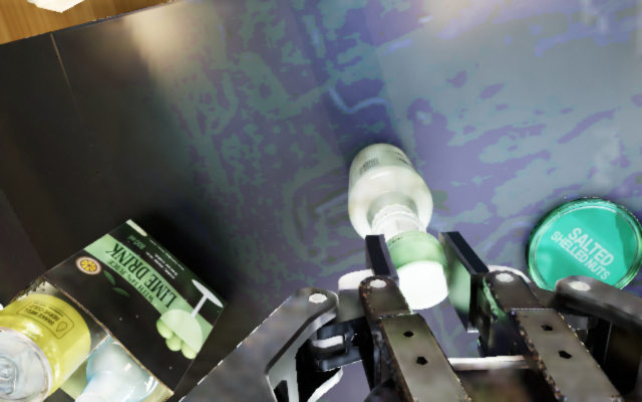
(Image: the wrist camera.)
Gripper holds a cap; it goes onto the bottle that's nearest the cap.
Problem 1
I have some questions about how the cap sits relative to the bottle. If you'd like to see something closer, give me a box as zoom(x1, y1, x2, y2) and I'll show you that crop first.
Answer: zoom(350, 210, 460, 320)
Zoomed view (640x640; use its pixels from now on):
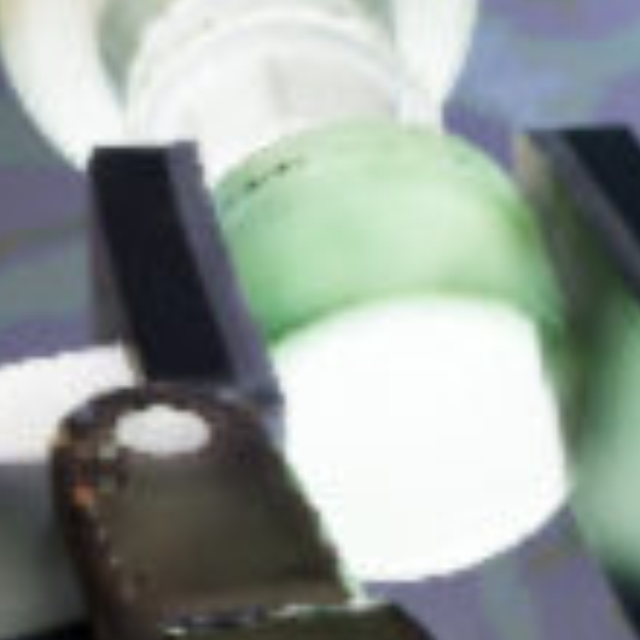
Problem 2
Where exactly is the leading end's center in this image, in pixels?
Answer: (352, 264)
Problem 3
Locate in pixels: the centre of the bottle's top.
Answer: (306, 251)
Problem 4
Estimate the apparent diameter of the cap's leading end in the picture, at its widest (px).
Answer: 358 px
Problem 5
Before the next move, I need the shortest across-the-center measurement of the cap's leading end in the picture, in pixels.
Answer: 280 px
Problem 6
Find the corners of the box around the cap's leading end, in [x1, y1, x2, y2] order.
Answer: [176, 117, 530, 402]
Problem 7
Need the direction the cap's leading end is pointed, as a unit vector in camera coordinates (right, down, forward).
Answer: [0.00, -0.50, 0.87]
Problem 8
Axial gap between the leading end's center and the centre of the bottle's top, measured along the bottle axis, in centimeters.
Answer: 0.4 cm
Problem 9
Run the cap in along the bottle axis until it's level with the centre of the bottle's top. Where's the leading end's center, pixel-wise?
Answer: (345, 242)
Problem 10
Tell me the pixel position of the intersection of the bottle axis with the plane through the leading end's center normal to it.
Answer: (312, 273)
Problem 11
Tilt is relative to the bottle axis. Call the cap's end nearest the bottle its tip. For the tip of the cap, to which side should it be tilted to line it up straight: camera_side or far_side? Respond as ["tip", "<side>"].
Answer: ["tip", "far_side"]
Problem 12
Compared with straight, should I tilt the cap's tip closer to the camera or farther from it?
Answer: Farther from the camera.
